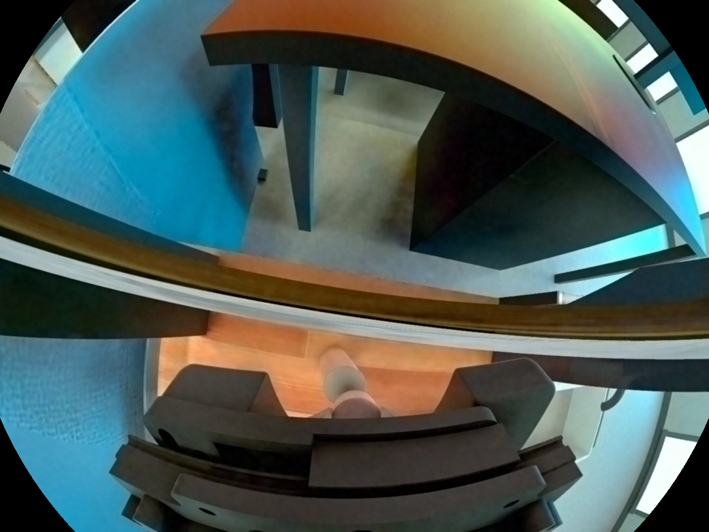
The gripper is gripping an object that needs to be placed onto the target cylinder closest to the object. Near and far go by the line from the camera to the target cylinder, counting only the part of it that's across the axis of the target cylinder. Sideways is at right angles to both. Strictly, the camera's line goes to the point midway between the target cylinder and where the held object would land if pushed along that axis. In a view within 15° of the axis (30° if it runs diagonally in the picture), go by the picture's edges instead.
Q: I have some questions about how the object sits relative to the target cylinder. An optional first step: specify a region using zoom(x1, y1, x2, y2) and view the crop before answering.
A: zoom(290, 330, 410, 450)
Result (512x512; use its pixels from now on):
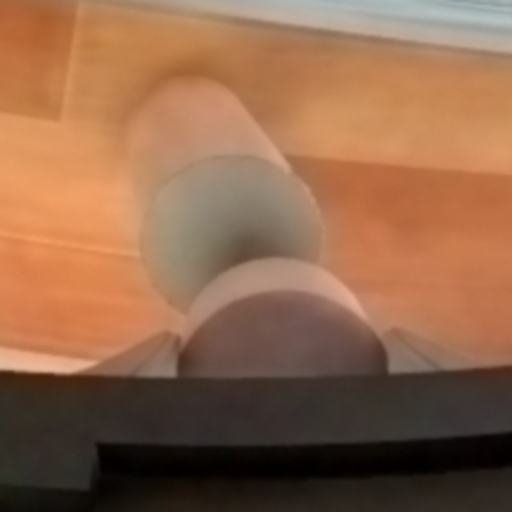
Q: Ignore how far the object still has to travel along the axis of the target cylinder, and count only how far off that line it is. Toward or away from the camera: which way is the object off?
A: Away from the camera
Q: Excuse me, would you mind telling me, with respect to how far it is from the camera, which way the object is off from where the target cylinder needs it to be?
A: Too far from the camera
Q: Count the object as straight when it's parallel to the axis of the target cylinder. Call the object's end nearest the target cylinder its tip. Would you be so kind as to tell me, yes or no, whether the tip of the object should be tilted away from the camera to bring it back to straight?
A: No
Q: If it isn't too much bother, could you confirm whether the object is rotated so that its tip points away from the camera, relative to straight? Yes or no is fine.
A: Yes
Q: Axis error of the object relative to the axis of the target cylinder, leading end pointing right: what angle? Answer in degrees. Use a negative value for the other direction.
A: 3
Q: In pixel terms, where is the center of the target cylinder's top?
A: [232, 242]
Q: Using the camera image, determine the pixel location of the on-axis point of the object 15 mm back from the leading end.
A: [279, 368]
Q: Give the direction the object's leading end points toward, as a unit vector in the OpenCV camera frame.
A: [-0.04, 0.31, 0.95]
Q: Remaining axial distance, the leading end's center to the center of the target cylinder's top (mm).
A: 9 mm
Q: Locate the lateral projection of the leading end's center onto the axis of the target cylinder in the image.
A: [240, 259]
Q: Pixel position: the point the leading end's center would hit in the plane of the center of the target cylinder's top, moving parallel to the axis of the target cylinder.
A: [266, 325]
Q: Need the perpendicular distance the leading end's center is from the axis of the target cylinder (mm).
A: 16 mm
